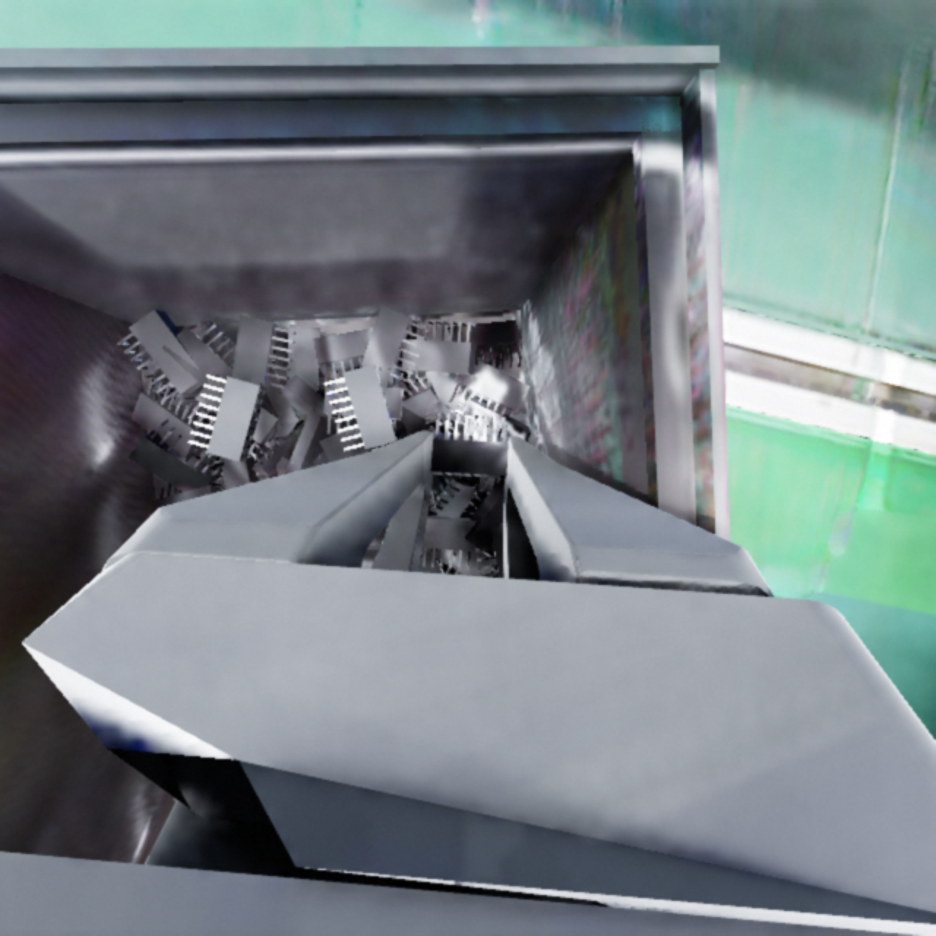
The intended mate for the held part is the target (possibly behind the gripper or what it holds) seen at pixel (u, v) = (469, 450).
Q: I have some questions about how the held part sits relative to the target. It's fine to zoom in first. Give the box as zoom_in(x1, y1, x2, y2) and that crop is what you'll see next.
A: zoom_in(400, 360, 560, 520)
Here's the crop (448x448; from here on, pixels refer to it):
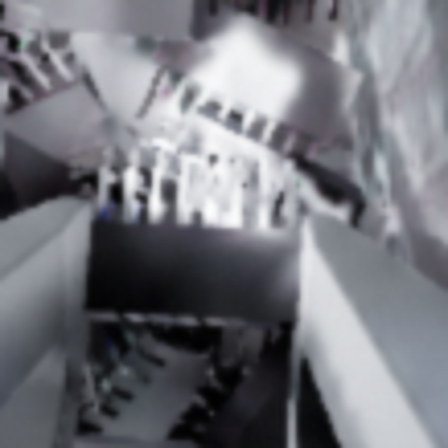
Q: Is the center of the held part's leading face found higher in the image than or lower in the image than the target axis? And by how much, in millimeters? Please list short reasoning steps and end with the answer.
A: Leading end at x=198, y=252, target at x=193, y=252
Gap along the axis ≈ 4.1 mm
Pushed straight on, it lands at x=195, y=251
Its miss has a component of 1.5 px toward the top of the picture
Scale that way ≈ 10.16 px/mm
Offset = 1.5 / 10.16 = 0.1 mm
Answer: 0.1 mm higher
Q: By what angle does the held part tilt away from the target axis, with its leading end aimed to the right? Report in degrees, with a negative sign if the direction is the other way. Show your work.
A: Leading end at x=198, y=252
10 mm back along its center line: x=182, y=229
If it were straight, that would be at x=208, y=254
The difference has a component of 26.2 px to the left
At about 11.45 px/mm, that's 26.2 / 11.45 = 2.3 mm
Its tail end leans asin(2.3 / 10) = 13° that way, so its leading end points to the right
Answer: 13
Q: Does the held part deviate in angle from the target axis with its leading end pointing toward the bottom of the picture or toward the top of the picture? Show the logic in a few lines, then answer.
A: Leading end at x=198, y=252
10 mm back along its center line: x=182, y=229
If it were straight, that would be at x=208, y=254
The difference has a component of 25.0 px toward the top of the picture
At about 11.4 px/mm, that's 25.0 / 11.4 = 2.2 mm
Its tail end leans asin(2.2 / 10) = 13° that way, so its leading end points toward the bottom of the picture
Answer: Down
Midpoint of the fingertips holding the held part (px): x=193, y=265
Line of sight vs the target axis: 5°
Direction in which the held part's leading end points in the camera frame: [0.15, 0.16, 0.98]
